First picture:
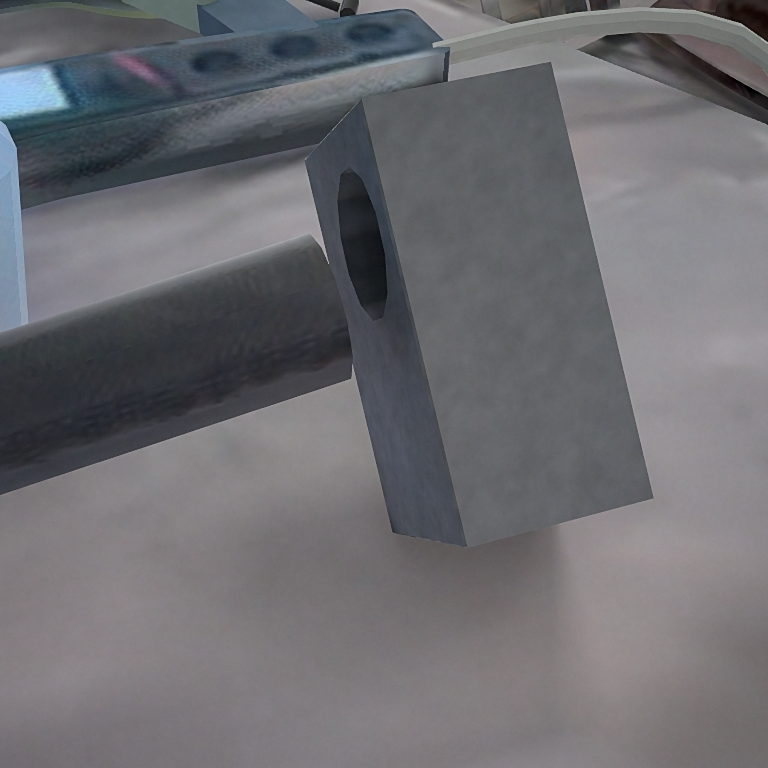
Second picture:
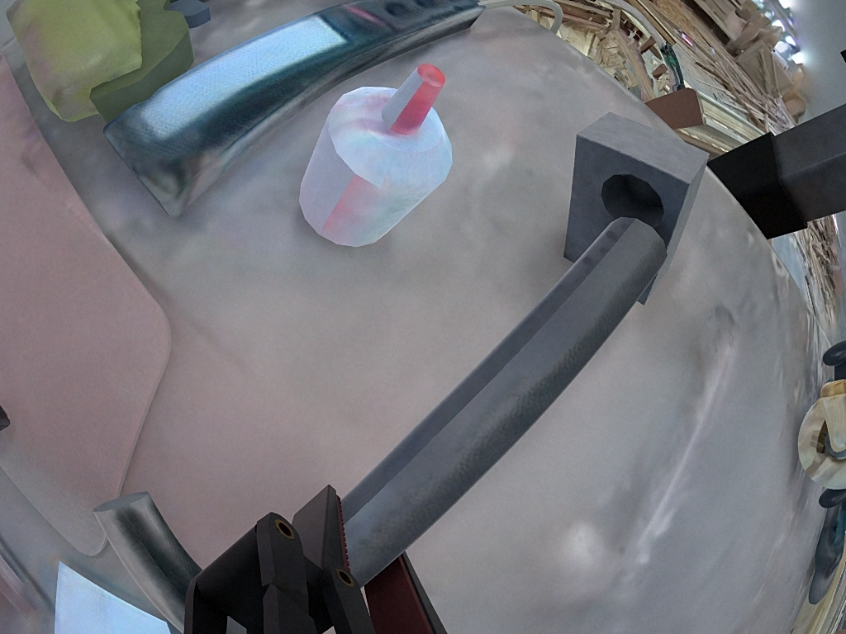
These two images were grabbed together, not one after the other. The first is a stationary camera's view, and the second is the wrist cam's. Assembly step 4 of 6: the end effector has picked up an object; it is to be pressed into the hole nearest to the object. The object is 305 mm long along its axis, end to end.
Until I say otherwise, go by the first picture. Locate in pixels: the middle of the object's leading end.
x=329, y=307
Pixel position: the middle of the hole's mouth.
x=361, y=244
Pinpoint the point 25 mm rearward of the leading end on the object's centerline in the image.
x=223, y=341
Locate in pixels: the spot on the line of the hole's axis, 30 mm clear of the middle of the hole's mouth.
x=237, y=271
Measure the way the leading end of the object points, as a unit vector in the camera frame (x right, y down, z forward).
[0.93, -0.32, 0.21]
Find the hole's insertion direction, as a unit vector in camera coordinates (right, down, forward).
[0.95, -0.23, 0.23]
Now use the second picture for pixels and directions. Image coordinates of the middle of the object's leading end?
x=637, y=243
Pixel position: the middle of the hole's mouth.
x=631, y=203
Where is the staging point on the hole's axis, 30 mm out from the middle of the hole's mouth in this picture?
x=608, y=228
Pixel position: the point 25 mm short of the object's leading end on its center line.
x=616, y=270
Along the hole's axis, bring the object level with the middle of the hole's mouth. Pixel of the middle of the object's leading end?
x=646, y=231
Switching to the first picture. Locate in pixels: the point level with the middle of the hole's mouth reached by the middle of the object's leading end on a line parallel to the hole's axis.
x=387, y=294
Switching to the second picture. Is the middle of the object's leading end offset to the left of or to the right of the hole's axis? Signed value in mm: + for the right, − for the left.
17
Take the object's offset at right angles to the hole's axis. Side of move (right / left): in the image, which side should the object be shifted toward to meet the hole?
Left
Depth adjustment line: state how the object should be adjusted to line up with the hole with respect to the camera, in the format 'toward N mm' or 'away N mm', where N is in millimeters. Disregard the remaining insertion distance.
toward 8 mm
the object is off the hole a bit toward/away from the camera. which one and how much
away, 8 mm
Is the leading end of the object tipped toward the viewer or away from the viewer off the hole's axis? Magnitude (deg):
5 deg toward
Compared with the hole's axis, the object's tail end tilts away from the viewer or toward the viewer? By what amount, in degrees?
5 deg away
